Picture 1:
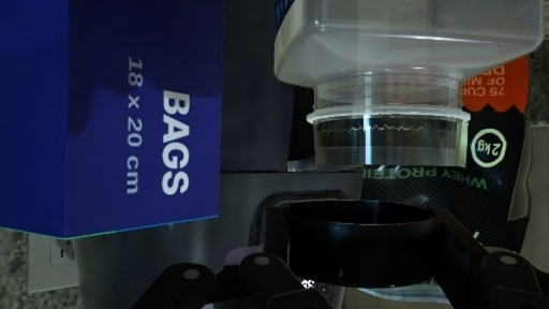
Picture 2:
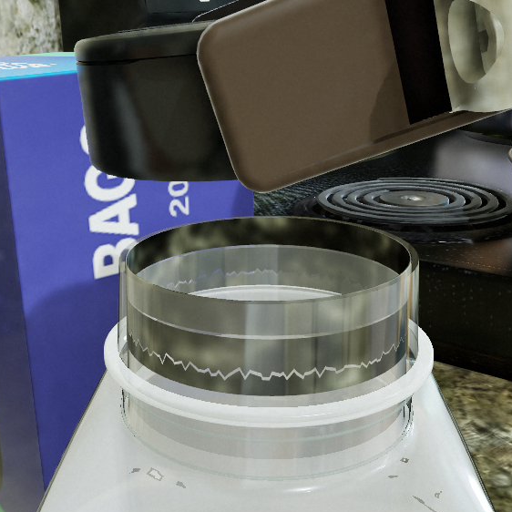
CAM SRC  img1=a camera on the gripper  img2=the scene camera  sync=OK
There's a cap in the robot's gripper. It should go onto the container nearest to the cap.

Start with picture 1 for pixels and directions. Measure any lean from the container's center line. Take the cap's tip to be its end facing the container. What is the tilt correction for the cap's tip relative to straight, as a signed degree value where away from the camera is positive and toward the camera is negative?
+4°
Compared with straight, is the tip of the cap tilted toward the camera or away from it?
The tip is tilted 4° toward the camera.
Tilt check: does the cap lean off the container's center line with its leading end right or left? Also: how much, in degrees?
0°
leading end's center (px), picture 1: (357, 210)
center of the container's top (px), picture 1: (384, 165)
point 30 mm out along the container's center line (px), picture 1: (383, 250)
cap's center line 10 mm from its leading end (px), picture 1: (357, 238)
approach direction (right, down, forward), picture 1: [0.02, -1.00, 0.02]
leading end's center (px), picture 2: (251, 144)
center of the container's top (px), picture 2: (264, 251)
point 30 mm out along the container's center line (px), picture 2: (266, 59)
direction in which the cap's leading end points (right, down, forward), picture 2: [0.11, 0.91, 0.40]
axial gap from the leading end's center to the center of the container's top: 16 mm
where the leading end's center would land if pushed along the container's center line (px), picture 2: (250, 237)
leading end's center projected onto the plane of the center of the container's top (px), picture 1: (358, 164)
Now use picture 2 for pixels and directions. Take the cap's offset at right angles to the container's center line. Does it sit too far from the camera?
Yes.
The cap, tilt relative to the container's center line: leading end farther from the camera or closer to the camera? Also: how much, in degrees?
1° farther
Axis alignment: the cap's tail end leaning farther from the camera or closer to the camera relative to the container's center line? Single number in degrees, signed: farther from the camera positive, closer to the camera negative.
-1
